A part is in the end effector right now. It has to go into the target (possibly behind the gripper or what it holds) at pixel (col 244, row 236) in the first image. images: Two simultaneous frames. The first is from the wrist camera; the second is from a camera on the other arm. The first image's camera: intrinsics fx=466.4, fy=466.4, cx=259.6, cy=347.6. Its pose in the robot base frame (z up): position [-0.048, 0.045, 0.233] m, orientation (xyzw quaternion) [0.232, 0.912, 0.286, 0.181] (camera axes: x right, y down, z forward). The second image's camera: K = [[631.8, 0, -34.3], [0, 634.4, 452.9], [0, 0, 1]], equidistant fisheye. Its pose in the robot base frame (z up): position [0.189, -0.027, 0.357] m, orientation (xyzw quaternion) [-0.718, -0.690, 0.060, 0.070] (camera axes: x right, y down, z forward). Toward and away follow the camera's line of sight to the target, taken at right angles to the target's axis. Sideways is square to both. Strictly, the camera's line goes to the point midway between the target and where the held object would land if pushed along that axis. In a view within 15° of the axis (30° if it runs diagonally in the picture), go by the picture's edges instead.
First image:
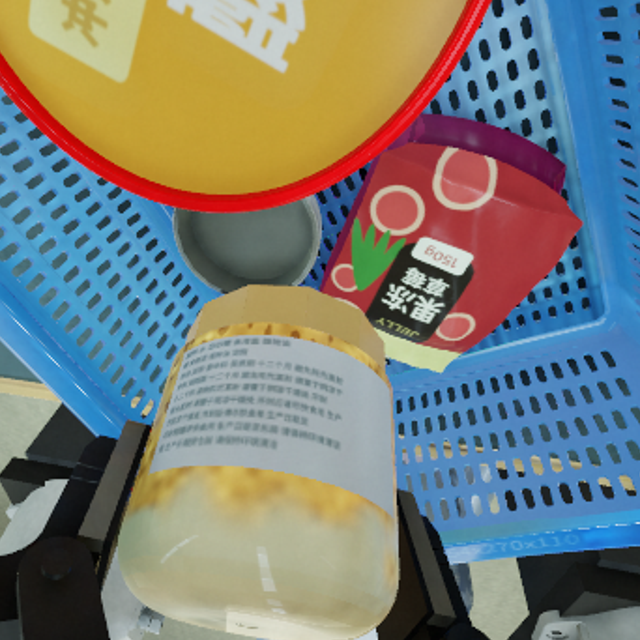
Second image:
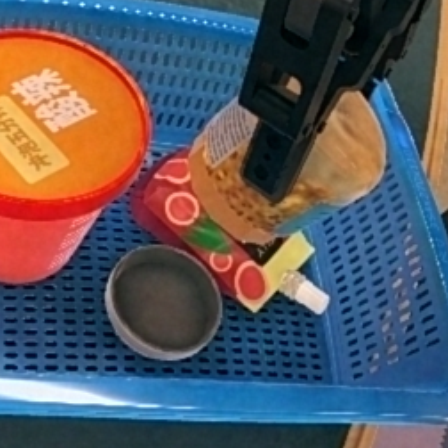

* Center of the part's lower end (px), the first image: (284, 353)
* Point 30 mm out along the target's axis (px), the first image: (228, 267)
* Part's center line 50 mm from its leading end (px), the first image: (263, 506)
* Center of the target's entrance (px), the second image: (167, 297)
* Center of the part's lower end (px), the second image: (239, 186)
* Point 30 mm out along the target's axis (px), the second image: (183, 274)
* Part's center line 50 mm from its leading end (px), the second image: (305, 139)
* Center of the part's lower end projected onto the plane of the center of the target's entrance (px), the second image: (189, 258)
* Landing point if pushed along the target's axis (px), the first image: (311, 246)
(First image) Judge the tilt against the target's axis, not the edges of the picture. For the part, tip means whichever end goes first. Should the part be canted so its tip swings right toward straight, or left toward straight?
Right
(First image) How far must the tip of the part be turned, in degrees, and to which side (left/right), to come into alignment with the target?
7 degrees, right
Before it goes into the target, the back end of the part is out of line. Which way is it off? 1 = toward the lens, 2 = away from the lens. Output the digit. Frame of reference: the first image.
2
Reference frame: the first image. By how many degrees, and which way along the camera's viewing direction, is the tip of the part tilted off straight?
13° toward the camera
